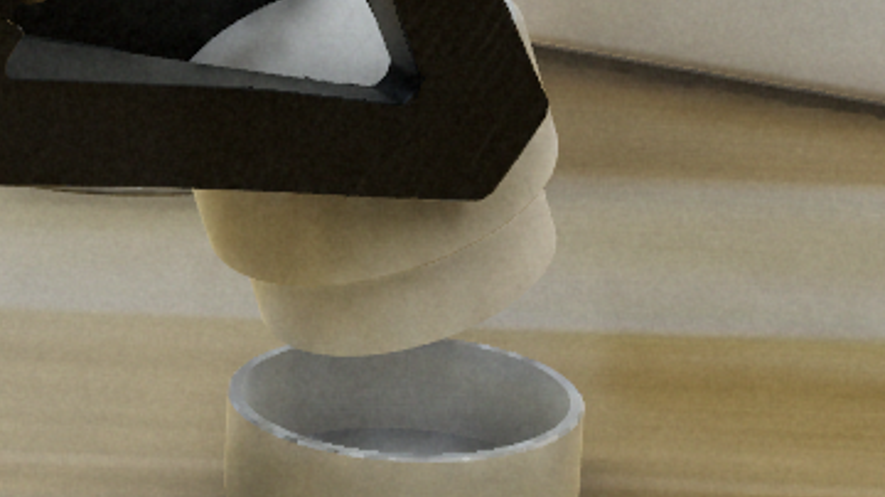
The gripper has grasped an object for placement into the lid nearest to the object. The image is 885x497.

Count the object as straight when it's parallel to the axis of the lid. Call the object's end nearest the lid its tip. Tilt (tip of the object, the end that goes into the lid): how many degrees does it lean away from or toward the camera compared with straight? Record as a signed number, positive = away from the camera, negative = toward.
10.4°
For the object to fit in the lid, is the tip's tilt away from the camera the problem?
Yes
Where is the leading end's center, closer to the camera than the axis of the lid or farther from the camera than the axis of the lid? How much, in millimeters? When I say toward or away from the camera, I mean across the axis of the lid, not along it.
Farther, 5.9 mm
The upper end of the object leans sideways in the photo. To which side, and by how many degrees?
Left, 17.4°
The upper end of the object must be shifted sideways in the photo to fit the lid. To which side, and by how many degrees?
Right, 17.4°
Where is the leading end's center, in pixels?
[408, 272]
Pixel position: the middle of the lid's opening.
[405, 394]
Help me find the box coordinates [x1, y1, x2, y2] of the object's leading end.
[261, 192, 556, 355]
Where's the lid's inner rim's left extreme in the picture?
[240, 385]
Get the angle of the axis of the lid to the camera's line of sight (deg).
69.5°
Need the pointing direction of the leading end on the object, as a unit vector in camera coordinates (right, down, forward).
[0.28, 0.84, 0.47]
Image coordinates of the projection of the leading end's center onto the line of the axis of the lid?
[411, 293]
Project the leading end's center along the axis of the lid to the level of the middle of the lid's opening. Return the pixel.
[402, 372]
